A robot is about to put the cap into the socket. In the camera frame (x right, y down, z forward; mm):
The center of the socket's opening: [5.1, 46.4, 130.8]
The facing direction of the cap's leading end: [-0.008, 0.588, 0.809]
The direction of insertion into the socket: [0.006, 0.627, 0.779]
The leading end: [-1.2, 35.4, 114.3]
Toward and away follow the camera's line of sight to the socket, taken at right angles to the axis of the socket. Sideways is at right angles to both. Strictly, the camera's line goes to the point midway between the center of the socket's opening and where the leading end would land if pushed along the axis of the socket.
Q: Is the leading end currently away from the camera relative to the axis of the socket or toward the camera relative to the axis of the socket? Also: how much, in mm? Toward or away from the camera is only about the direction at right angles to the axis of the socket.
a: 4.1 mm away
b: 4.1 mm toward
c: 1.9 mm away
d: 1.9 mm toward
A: d
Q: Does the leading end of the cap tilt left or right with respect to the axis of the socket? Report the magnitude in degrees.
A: 0.9° left
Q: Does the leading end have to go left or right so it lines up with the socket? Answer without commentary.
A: Right
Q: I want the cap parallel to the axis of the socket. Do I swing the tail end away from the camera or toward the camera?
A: Away
